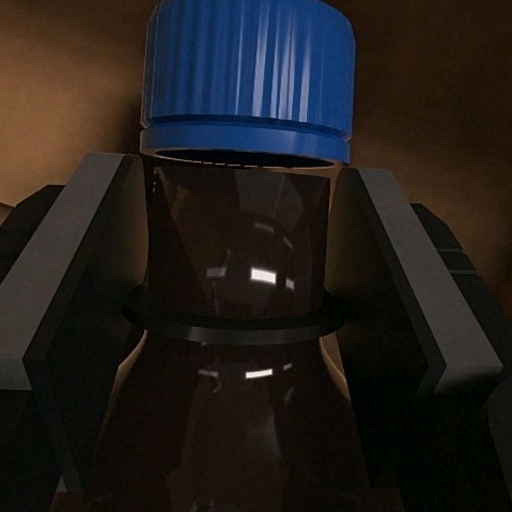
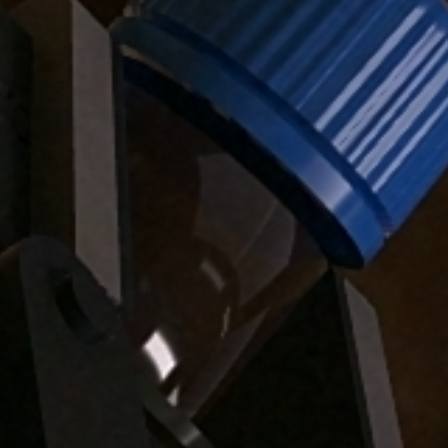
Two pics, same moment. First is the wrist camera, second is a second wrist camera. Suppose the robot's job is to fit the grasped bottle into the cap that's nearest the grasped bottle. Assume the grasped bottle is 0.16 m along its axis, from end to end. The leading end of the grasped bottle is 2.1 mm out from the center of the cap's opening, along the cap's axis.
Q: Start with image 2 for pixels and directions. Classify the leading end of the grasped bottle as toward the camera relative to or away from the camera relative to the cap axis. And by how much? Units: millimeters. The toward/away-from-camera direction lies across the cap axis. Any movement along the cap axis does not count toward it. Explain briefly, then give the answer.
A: Image 2: leading end at (213, 173), cap at (228, 155)
Image 1: leading end at (243, 173), cap at (245, 159)
Let g be the gap along the axis, d the offset away from image 2's camera, and s the offset to the right in image 2
s ≈ 0.0 mm
In image 2 it looks 2.0 mm out along the axis: 0.99 g + 0.17 d = 2.0
In image 1 it looks -0.1 mm across the axis (right is positive): 0.5 d + 0.87 s = -0.1
Solving: g = 2.1 mm, d = -0.2 mm
Answer: Toward, 0.2 mm
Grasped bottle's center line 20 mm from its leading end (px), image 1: (235, 310)
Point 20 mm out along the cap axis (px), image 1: (237, 295)
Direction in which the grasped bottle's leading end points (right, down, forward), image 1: [0.06, -1.00, -0.02]
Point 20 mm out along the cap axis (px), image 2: (75, 334)
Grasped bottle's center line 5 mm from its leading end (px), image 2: (175, 217)
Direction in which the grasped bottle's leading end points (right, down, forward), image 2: [0.65, -0.74, 0.20]
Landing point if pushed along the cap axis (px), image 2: (228, 154)
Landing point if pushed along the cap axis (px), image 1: (244, 159)
